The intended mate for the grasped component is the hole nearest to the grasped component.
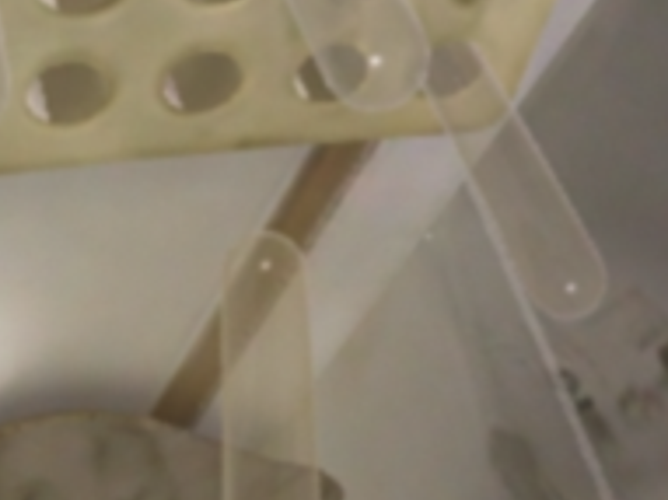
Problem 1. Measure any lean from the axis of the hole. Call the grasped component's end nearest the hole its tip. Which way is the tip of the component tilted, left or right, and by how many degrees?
Right, 14 degrees
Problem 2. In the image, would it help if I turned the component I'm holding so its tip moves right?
No
